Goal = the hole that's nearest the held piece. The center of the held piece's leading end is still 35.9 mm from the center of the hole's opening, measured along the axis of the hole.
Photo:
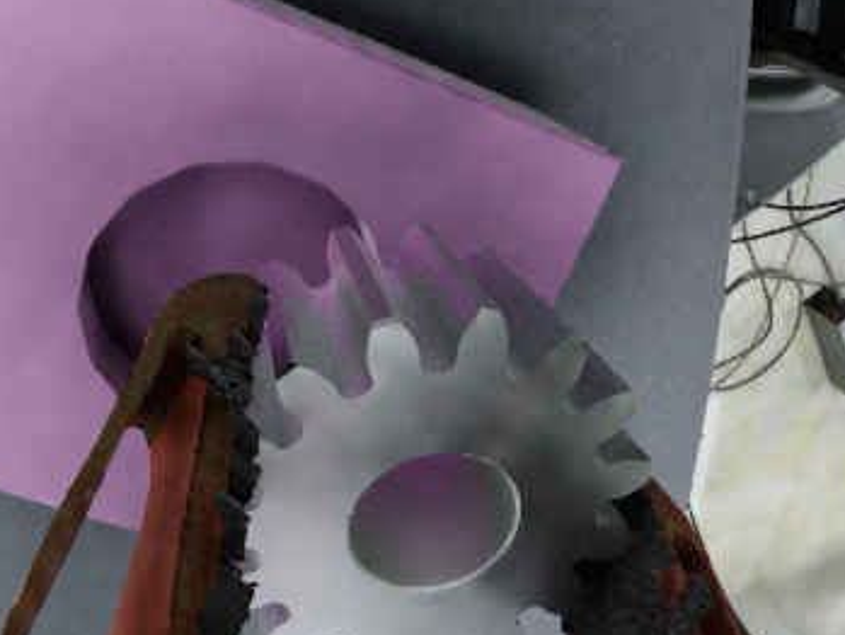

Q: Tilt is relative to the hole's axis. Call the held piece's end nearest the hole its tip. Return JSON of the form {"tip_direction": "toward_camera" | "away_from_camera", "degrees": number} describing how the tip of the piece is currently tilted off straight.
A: {"tip_direction": "away_from_camera", "degrees": 3}
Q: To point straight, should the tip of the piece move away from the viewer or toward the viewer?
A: toward
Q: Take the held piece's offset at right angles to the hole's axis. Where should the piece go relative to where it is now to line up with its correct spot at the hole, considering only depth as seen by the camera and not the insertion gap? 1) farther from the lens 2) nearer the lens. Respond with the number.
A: 1
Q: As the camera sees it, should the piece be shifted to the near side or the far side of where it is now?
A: the far side
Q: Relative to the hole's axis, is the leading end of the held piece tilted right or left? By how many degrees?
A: Right, 2°
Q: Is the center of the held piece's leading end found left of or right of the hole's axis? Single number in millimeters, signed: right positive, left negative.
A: 15
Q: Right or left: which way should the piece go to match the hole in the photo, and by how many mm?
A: Left, 15 mm
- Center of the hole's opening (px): (234, 311)
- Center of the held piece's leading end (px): (382, 398)
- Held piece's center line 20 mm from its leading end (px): (422, 496)
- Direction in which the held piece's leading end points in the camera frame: [-0.20, -0.16, 0.97]
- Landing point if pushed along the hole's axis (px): (327, 276)
